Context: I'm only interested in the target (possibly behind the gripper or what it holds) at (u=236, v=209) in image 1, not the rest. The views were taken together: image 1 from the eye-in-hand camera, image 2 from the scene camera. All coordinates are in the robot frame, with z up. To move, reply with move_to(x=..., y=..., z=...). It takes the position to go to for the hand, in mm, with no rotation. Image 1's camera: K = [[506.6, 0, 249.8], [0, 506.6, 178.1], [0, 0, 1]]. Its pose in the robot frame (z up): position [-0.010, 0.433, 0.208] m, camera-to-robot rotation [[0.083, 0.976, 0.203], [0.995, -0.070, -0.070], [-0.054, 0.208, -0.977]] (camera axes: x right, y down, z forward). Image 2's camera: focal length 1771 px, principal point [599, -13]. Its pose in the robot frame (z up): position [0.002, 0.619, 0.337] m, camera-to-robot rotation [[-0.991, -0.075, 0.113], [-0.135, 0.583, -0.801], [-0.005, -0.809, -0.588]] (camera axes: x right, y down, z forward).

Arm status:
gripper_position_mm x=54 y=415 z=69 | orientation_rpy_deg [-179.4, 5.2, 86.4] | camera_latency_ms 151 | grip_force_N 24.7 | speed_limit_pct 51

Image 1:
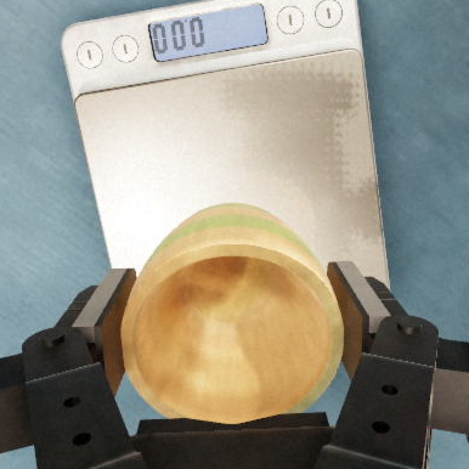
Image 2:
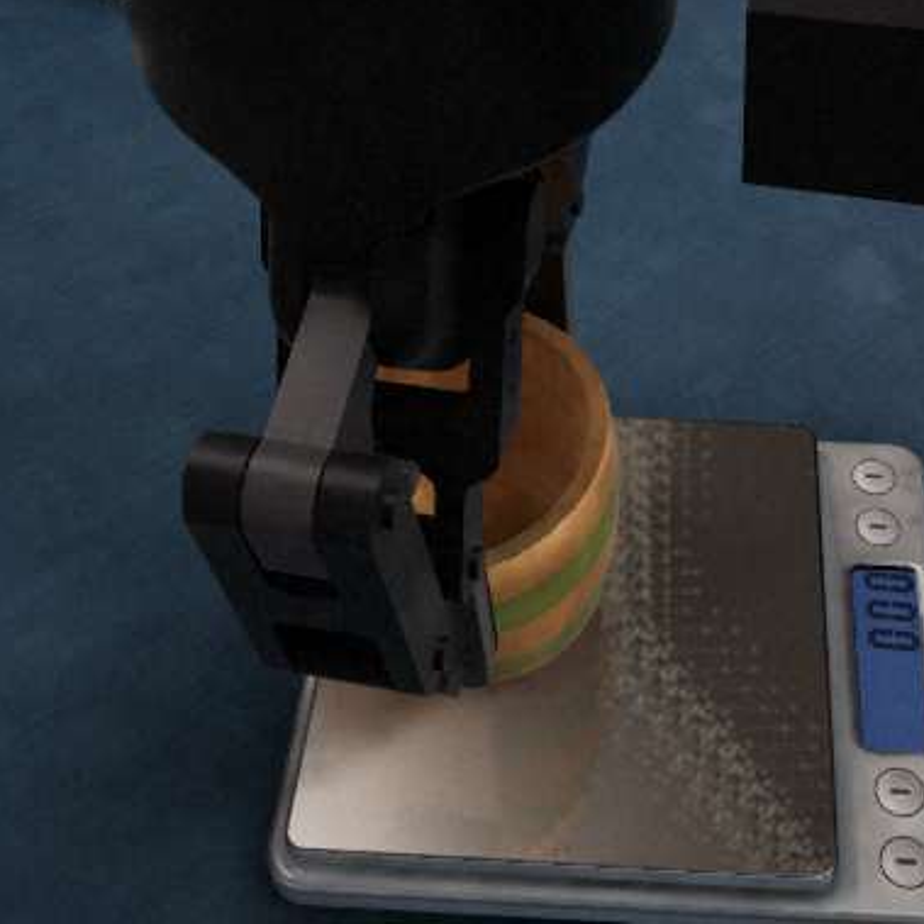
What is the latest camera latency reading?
151 ms
